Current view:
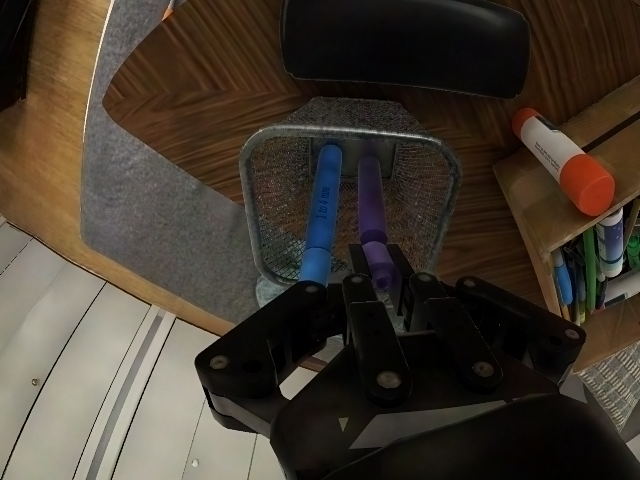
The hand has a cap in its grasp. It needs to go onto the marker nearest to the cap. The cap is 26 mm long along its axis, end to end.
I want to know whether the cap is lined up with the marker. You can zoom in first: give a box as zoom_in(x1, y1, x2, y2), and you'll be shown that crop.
zoom_in(310, 210, 430, 330)
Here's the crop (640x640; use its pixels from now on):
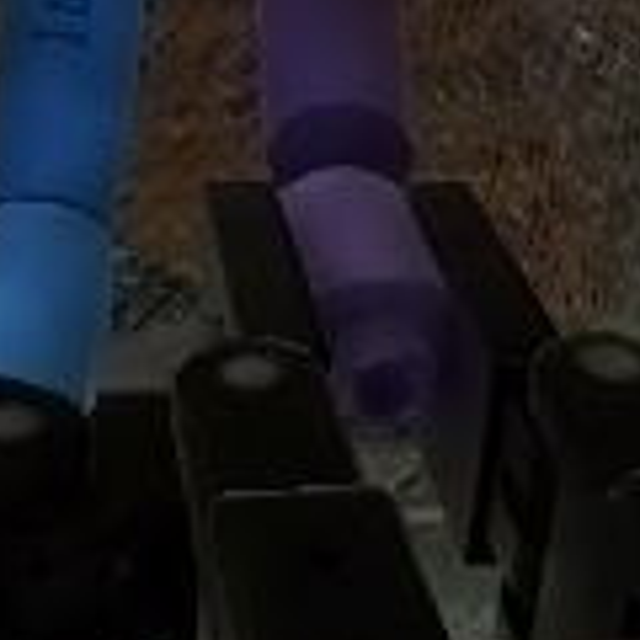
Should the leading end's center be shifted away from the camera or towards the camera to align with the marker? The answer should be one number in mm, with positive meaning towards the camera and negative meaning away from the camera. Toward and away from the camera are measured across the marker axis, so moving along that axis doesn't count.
-0.4
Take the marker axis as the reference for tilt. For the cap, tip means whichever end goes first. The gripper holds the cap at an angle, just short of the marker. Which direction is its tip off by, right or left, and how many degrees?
Left, 9.3 degrees
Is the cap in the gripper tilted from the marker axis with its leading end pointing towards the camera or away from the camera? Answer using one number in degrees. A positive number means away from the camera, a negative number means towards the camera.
10.4
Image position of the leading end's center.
(336, 231)
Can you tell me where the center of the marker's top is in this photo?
(339, 159)
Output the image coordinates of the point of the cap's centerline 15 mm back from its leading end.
(363, 318)
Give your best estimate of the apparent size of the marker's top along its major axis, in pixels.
148
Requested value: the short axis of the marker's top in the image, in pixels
111
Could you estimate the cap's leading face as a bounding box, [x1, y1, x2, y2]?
[258, 163, 413, 296]
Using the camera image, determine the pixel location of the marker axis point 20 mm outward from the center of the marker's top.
(341, 295)
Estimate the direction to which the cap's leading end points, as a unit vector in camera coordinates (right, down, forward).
[-0.03, -0.50, 0.86]
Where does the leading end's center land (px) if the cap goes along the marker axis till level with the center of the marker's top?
(335, 156)
